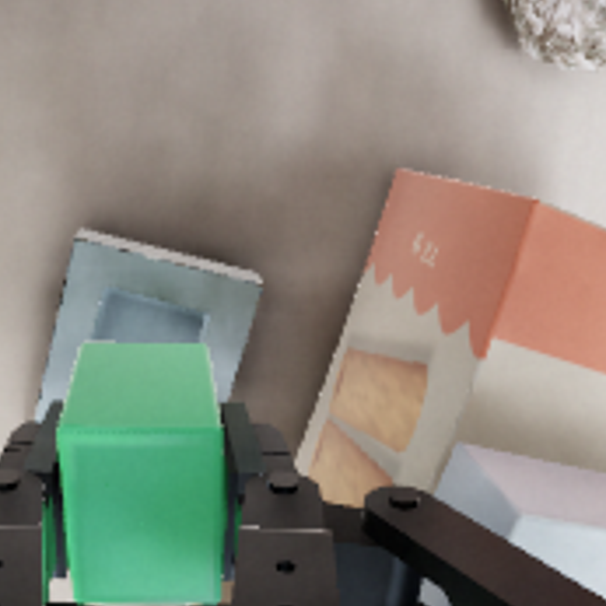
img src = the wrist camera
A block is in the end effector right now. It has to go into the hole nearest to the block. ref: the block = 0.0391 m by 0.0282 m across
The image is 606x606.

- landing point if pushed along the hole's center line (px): (148, 370)
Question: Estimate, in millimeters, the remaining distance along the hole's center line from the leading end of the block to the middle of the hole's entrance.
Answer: Can't tell exactly at this size: probably 30 to 51 mm. A closer look would settle it.
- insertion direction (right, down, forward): [0.01, -0.26, 0.96]
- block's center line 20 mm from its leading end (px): (146, 468)
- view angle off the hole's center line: 20°
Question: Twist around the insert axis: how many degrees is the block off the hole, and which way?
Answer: 15°, counterclockwise
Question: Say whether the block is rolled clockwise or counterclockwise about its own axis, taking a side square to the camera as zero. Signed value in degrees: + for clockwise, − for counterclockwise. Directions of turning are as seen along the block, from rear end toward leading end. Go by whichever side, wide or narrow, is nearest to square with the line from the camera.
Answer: -3
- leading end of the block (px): (147, 421)
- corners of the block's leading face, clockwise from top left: (79, 340), (211, 338), (209, 493), (89, 494)
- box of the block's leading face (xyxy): [79, 338, 211, 494]
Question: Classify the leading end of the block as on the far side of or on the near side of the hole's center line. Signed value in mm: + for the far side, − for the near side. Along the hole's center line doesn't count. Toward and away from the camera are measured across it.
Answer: 0.0
